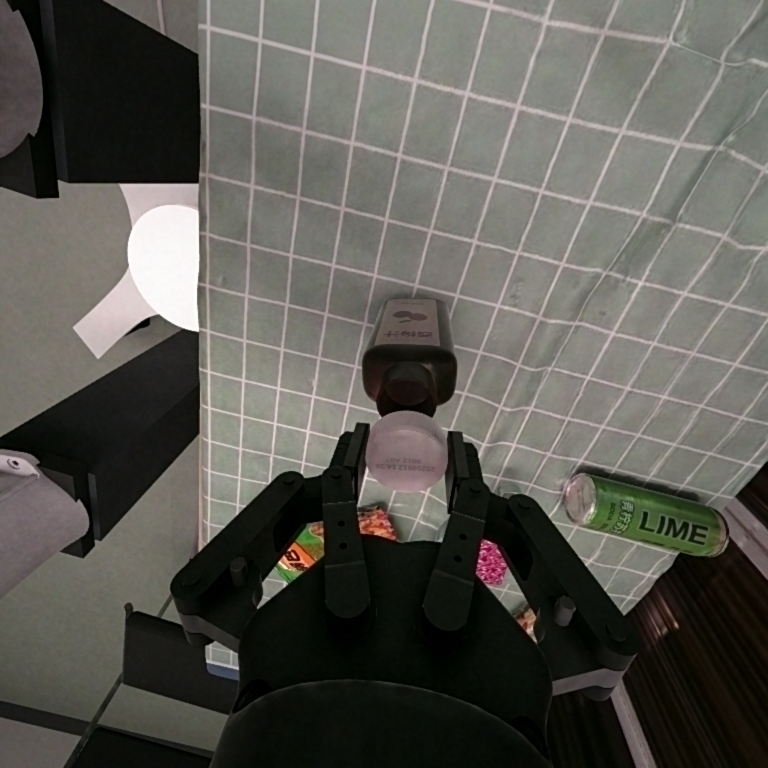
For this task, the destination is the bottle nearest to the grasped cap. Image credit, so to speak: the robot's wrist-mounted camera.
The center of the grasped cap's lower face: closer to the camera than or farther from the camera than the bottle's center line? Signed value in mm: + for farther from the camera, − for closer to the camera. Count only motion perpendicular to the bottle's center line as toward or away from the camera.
9.9
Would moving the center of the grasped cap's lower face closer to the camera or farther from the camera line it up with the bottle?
closer
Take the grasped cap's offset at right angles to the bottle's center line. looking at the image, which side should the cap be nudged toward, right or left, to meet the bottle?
left
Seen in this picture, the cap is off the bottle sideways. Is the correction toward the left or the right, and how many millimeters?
Toward the left, 2.4 mm
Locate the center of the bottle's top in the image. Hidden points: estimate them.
(406, 404)
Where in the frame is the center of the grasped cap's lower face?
(407, 443)
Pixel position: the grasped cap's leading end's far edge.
(404, 474)
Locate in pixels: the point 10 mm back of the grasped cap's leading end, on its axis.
(406, 455)
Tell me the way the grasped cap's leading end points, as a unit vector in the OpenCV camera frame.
[0.10, -0.46, 0.88]
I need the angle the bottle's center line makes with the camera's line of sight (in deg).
31
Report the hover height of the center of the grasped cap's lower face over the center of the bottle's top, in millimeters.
23.4
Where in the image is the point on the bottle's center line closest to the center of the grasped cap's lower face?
(404, 427)
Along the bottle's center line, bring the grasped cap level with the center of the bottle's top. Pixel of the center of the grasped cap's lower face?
(409, 419)
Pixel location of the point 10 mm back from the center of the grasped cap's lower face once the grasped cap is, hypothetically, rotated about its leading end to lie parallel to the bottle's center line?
(406, 455)
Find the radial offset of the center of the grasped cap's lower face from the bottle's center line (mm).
10.2
